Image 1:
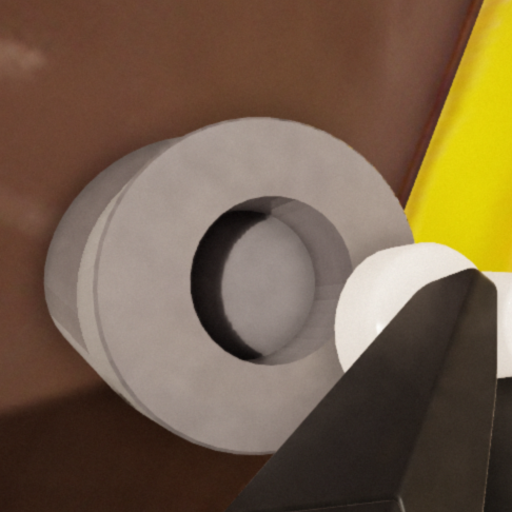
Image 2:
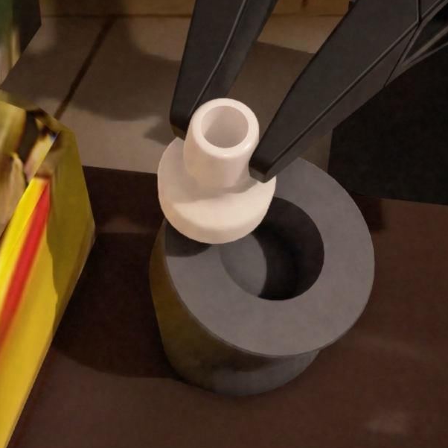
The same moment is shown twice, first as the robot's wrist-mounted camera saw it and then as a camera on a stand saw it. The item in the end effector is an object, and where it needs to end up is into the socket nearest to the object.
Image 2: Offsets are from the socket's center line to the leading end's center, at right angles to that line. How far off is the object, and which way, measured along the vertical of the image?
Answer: 8.4 mm toward the top
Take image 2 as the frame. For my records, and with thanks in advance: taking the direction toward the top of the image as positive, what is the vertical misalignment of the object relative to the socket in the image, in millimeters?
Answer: +8.4 mm
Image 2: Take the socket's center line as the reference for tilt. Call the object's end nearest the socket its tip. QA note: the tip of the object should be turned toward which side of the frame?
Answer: Left
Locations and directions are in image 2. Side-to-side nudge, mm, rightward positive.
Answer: 16.1 mm
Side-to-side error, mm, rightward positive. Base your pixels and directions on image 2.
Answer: -16.1 mm
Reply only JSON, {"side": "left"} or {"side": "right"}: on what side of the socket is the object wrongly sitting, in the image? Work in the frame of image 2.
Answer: {"side": "left"}
